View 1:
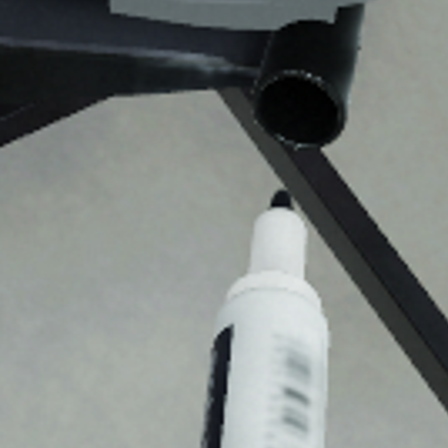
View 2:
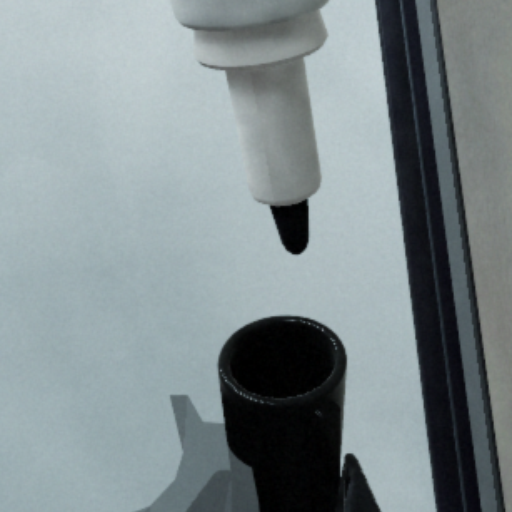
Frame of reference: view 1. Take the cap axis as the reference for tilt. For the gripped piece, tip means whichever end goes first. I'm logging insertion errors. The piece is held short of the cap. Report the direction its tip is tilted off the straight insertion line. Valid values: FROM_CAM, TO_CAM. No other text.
FROM_CAM

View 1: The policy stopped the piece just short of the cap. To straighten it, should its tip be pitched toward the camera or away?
Its tip should be pitched toward the camera.

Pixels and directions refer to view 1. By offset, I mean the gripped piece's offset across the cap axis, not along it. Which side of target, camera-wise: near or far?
Far.

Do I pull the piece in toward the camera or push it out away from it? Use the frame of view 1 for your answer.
Pull it in toward the camera, 2 mm.

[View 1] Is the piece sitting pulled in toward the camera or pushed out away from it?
Pushed out away from the camera, 2 mm.

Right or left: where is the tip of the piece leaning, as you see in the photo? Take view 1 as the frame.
left

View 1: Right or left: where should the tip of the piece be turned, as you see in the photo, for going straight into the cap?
right

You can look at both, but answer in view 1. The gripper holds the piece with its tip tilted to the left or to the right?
The tip is tilted to the left.
